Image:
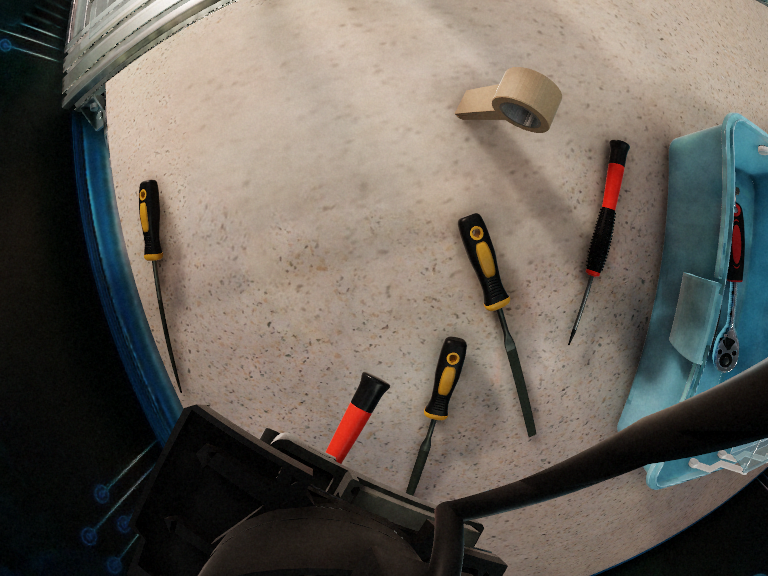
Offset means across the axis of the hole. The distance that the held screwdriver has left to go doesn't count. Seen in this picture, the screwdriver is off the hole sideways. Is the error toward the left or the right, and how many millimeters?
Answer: Toward the left, 4 mm

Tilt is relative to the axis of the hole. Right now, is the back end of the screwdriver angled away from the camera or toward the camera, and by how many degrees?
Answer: Toward the camera, 23 degrees

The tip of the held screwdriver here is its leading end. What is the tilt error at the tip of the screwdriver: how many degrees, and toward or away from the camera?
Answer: 23° away from the camera

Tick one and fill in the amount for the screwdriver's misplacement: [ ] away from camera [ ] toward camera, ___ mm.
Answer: Toward camera, 11 mm
